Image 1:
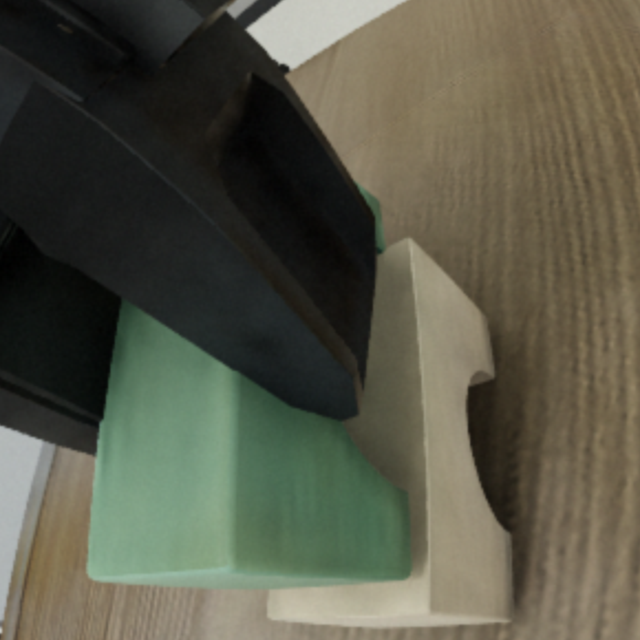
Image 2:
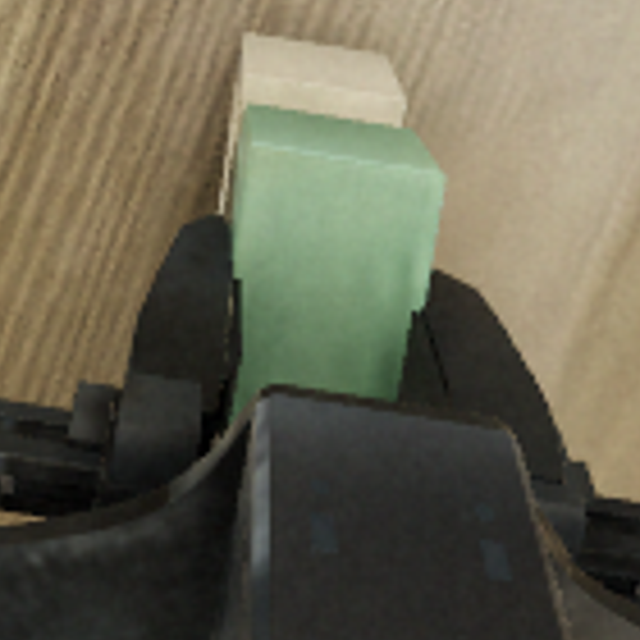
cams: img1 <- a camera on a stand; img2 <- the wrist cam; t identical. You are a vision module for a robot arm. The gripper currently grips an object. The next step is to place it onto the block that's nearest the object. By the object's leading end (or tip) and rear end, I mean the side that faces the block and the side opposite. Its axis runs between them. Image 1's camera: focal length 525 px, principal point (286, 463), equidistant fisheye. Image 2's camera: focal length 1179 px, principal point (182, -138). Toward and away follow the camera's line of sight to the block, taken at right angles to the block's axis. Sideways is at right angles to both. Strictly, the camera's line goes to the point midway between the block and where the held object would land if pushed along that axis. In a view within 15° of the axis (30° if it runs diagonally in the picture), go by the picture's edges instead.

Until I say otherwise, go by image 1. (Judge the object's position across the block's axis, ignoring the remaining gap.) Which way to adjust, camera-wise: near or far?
Near.
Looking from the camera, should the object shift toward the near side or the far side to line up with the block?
Near side
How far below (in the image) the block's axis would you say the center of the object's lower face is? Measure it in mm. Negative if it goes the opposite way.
-2.4
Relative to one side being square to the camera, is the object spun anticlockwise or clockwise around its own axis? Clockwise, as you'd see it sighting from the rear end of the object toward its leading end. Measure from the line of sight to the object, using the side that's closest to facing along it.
Anticlockwise
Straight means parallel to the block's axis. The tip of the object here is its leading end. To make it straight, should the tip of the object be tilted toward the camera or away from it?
The tip should be tilted 2° toward the camera.
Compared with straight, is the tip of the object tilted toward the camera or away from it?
The tip is tilted 2° away from the camera.
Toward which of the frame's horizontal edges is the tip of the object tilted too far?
Toward the top edge
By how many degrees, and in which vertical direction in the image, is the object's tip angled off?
4° up
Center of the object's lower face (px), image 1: (321, 387)
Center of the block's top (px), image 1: (342, 417)
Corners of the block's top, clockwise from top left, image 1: (286, 299), (410, 232), (430, 617), (263, 620)
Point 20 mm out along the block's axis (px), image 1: (245, 365)
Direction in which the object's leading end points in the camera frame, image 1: [0.72, 0.20, 0.67]
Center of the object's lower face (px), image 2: (302, 281)
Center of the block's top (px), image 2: (297, 249)
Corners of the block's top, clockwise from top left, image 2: (241, 71), (409, 98), (352, 420), (191, 394)
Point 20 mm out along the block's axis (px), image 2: (303, 303)
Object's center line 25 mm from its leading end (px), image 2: (314, 343)
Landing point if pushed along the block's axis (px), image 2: (301, 271)
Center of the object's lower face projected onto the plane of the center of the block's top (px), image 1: (336, 396)
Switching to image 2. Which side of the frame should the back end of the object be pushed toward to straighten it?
Left
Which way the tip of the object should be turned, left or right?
It should be turned to the right.
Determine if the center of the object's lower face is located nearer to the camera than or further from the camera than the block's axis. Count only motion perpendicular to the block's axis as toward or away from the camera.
Further
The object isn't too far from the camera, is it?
Yes, it is.
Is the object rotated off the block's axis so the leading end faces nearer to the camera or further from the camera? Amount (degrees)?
Further, 5°
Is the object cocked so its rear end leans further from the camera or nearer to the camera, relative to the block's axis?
Nearer
